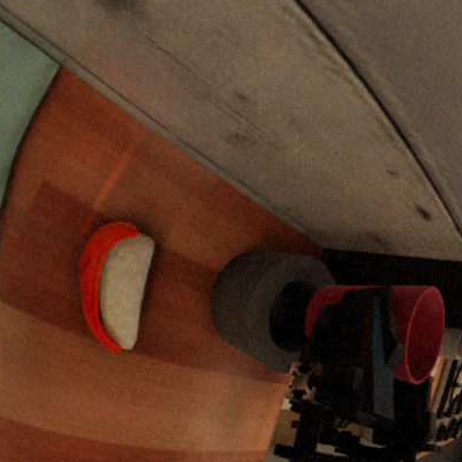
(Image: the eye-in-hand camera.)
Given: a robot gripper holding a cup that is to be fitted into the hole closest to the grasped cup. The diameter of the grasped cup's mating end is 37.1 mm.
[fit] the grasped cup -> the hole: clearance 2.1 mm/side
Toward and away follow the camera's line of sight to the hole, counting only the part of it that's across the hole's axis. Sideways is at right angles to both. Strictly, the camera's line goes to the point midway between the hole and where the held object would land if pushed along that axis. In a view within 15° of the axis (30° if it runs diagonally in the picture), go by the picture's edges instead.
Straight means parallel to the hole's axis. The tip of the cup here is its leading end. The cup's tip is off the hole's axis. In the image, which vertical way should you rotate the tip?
Up
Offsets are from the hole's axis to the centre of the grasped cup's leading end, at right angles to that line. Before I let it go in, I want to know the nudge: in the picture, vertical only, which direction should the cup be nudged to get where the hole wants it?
Down
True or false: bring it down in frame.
True
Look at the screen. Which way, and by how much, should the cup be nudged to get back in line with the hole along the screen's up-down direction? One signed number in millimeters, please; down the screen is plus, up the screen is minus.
+4 mm
